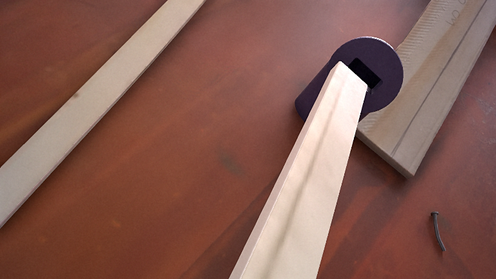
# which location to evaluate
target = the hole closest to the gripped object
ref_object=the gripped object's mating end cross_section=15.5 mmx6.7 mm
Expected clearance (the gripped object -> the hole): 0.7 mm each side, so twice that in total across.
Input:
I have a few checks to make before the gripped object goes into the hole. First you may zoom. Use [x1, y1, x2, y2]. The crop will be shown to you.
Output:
[280, 20, 400, 140]
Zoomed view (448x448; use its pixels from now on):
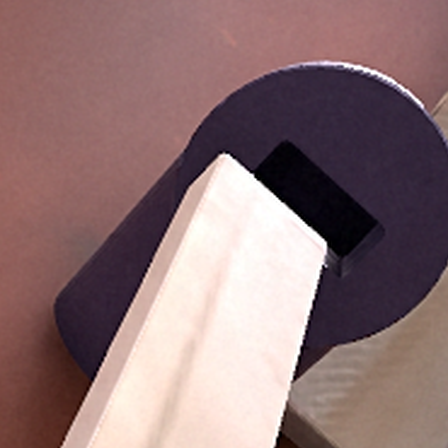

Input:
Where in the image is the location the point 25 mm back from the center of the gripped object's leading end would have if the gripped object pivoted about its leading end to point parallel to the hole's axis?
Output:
(244, 241)

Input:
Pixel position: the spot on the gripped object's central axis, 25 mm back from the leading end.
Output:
(229, 293)

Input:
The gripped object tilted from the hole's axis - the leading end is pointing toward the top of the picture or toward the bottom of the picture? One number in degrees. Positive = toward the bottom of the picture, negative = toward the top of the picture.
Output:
-12

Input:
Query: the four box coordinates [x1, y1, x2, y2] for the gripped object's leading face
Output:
[184, 147, 331, 284]

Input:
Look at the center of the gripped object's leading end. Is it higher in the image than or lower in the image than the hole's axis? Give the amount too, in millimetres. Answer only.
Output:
1.2 mm higher

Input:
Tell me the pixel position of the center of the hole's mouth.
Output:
(313, 209)

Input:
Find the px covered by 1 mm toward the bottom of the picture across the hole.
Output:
8.4

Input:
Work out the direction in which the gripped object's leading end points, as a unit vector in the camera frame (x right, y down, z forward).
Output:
[0.29, -0.40, 0.87]

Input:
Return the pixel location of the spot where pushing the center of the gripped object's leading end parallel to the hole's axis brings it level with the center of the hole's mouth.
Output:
(267, 198)

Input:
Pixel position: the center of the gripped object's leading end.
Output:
(257, 216)

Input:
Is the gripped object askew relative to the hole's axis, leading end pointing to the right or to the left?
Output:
right
